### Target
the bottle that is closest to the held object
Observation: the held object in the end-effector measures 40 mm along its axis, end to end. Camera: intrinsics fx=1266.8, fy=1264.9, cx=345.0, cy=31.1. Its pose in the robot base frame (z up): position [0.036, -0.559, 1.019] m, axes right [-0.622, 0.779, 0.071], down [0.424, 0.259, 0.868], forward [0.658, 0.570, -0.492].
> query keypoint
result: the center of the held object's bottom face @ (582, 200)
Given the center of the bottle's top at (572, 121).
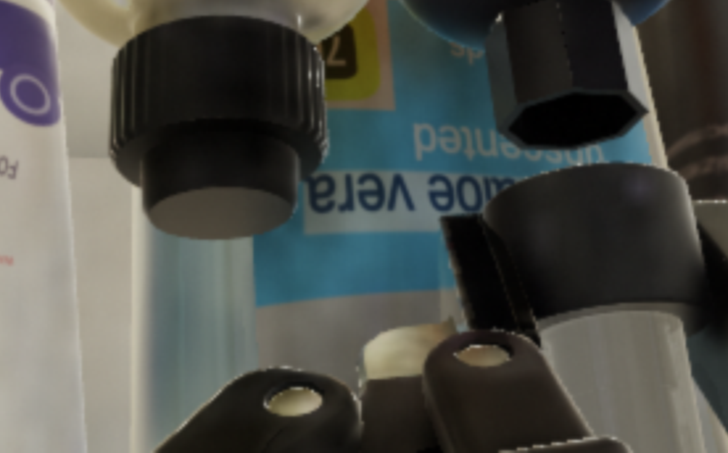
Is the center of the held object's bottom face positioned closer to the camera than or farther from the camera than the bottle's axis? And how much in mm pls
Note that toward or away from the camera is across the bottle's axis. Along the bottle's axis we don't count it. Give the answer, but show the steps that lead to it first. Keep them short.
Leading end at (582, 200), bottle at (572, 121)
Gap along the axis ≈ 14.2 mm
Pushed straight on, it lands at (565, 101)
Its miss has a component of 21.0 px closer to the camera
Scale that way ≈ 3.1 px/mm
Offset = 21.0 / 3.1 = 6.8 mm
Answer: 6.8 mm closer
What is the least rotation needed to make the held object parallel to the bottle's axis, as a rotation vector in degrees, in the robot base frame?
[1, 0, 0]
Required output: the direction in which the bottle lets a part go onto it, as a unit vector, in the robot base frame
[0.00, 0.00, -1.00]
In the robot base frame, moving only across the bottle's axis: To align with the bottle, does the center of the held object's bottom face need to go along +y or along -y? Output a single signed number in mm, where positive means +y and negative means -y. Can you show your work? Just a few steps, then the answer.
Move right ≈ 0.4 mm, along [-0.78, 0.62, 0.00]
Move farther from the camera ≈ 6.8 mm, along [0.62, 0.78, 0.00]
y: 0.4 × 0.62 + 6.8 × 0.78 = 5.6 mm
Answer: 5.6
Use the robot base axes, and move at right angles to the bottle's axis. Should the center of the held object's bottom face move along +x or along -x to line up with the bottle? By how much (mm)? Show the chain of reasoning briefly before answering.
Move right ≈ 0.4 mm, along [-0.78, 0.62, 0.00]
Move farther from the camera ≈ 6.8 mm, along [0.62, 0.78, 0.00]
x: 0.4 × -0.78 + 6.8 × 0.62 = 3.9 mm
Answer: 3.9 mm +x
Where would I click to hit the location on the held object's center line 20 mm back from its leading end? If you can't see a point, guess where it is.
(611, 356)
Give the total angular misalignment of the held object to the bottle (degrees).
1
